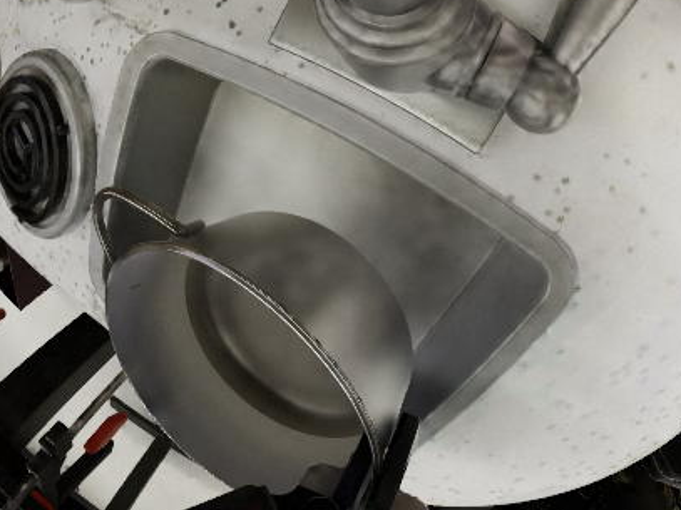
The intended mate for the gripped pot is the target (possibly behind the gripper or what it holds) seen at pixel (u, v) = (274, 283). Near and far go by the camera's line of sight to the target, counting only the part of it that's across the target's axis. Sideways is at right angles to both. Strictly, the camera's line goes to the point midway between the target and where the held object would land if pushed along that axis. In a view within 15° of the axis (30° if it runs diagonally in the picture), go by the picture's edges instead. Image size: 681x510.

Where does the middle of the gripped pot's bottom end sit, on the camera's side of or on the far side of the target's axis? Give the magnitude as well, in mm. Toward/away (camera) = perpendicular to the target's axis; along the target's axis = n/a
3 mm to the far side
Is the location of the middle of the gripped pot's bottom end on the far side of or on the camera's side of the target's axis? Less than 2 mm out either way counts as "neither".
Far side
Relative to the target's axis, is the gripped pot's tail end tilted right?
No
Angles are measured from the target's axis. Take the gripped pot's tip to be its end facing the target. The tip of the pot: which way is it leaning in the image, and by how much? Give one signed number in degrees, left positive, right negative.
-10°
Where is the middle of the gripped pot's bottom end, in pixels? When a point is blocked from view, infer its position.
(297, 326)
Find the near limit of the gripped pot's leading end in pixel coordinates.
(352, 250)
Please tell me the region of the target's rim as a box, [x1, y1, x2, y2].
[100, 48, 561, 455]
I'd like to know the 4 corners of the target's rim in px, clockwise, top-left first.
(147, 48), (561, 277), (384, 455), (100, 286)
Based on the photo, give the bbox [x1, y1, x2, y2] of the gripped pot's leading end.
[214, 221, 402, 408]
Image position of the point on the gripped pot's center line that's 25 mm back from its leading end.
(267, 355)
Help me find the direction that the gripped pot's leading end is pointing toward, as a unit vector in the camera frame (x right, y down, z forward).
[0.42, -0.42, 0.80]
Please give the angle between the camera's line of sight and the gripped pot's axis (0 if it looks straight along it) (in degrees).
46
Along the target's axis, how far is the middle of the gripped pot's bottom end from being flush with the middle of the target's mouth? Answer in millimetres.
14 mm
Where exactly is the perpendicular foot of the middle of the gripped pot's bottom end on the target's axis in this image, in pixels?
(263, 296)
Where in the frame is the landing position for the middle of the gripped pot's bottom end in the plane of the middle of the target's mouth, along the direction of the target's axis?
(306, 310)
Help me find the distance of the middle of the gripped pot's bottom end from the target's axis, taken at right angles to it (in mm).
21
